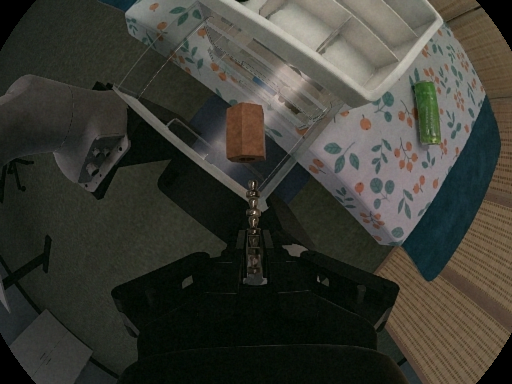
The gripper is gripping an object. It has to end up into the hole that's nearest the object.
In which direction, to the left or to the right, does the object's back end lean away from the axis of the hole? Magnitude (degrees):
left, 0.9°
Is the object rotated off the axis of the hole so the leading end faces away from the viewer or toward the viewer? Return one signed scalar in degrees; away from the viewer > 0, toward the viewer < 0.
12.5
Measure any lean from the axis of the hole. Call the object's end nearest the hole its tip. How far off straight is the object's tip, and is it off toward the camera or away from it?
12.5°, away from the camera
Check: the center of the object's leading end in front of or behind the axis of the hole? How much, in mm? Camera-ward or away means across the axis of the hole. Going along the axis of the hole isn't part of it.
Can't tell exactly from this view: somewhere between 19.0 mm in front and 1.0 mm in front. I'd look again from closer, or from another side.
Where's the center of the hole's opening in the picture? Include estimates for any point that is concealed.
x=246, y=159
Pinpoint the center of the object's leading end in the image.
x=252, y=180
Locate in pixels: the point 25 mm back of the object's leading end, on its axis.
x=253, y=209
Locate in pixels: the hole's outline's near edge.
x=246, y=157
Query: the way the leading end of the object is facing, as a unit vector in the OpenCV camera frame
[-0.02, -0.97, 0.26]
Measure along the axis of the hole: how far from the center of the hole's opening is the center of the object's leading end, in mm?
19.4 mm
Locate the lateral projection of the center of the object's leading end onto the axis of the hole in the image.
x=247, y=181
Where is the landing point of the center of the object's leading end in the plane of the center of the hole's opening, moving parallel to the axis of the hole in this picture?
x=252, y=158
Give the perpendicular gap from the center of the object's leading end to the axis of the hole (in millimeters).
6.2 mm
